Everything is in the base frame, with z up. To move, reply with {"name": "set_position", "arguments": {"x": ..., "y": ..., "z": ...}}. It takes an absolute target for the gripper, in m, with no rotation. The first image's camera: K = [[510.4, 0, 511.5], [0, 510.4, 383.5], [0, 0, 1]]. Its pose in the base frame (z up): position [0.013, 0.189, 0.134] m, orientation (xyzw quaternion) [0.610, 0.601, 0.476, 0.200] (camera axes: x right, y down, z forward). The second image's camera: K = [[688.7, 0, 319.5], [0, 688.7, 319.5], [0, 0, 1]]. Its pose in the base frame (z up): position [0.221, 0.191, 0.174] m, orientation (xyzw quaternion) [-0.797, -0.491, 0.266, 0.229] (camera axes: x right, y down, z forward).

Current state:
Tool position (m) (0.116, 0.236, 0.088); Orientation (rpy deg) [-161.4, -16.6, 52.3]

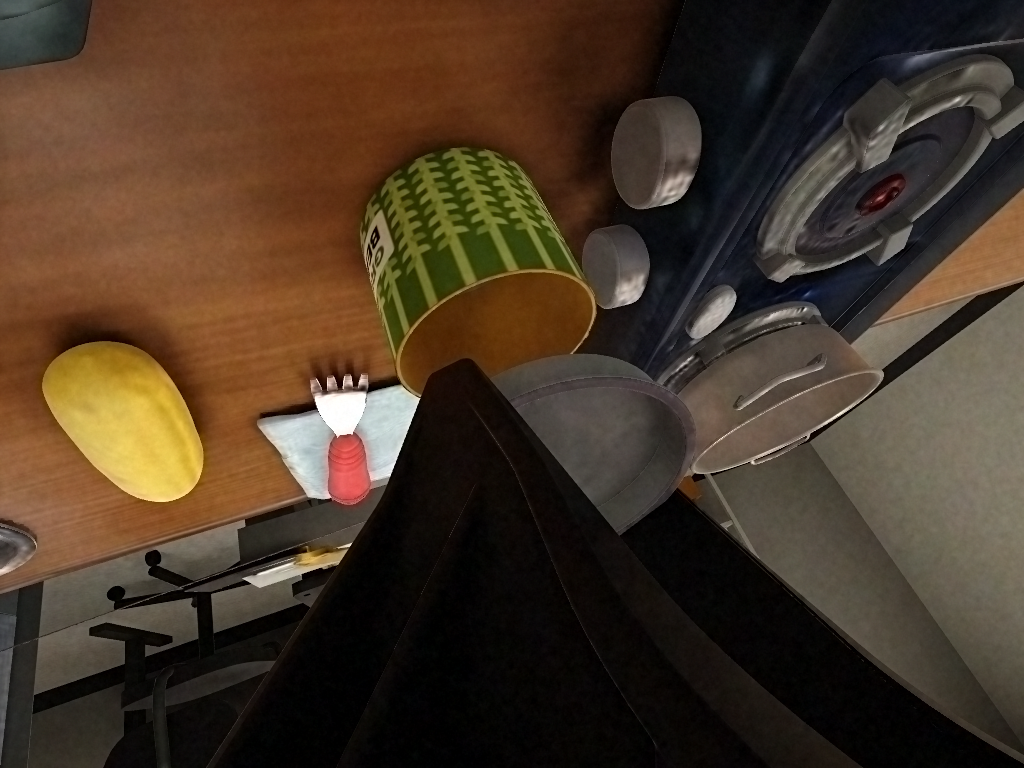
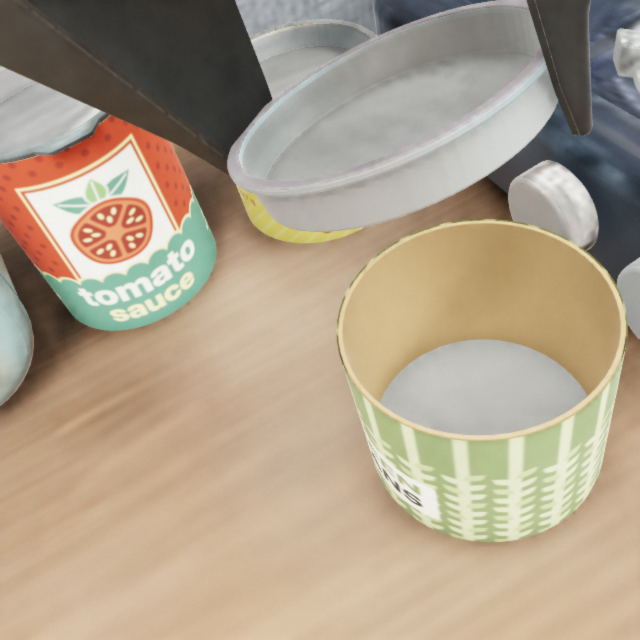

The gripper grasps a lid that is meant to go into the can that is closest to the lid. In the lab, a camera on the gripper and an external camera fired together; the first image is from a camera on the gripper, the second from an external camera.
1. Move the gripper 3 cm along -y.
{"name": "set_position", "arguments": {"x": 0.116, "y": 0.206, "z": 0.088}}
